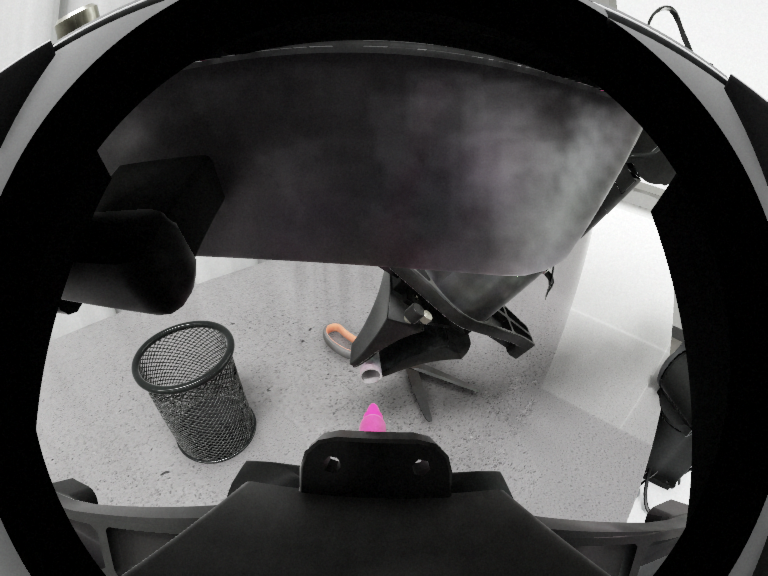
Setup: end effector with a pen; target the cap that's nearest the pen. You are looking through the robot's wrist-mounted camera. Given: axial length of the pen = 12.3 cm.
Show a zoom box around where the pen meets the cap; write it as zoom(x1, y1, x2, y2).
zoom(330, 350, 440, 460)
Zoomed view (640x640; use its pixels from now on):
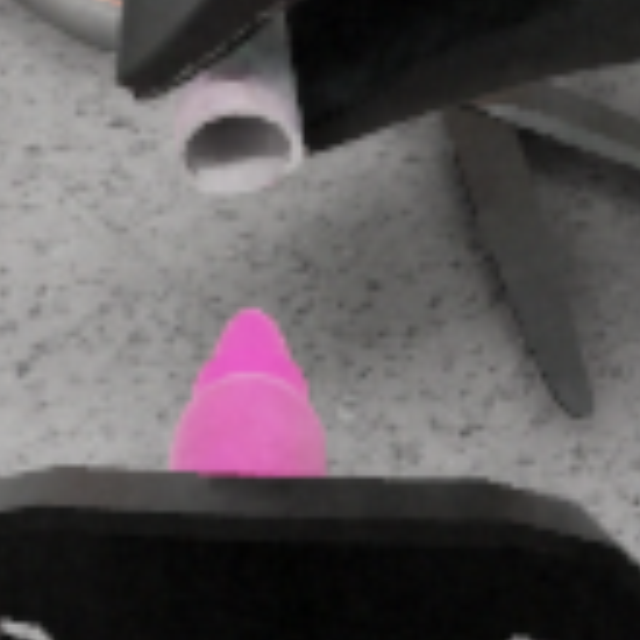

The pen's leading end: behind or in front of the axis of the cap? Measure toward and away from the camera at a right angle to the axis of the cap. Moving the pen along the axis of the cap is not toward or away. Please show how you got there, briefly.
Leading end at (252,316), cap at (237,152)
Gap along the axis ≈ 22.3 mm
Pushed straight in, it lands at (235,169)
Its miss has a component of 17.1 px away from the viewer
Scale that way ≈ 5.87 px/mm
Offset = 17.1 / 5.87 = 2.9 mm
Answer: Behind

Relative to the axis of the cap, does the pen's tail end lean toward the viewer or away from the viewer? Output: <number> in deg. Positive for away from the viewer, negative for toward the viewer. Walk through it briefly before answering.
If it were straight, the pen would be seen about 51° from end-on
It's seen about 29° from end-on
Its tail end leans 51 - 29 = 22° toward the viewer, so its leading end points away from the viewer
Answer: -22

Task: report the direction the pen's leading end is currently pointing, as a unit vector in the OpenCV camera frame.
[-0.02, -0.15, 0.99]

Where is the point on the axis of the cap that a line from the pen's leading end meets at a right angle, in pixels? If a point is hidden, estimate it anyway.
(254,299)

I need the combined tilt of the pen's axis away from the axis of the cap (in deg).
23
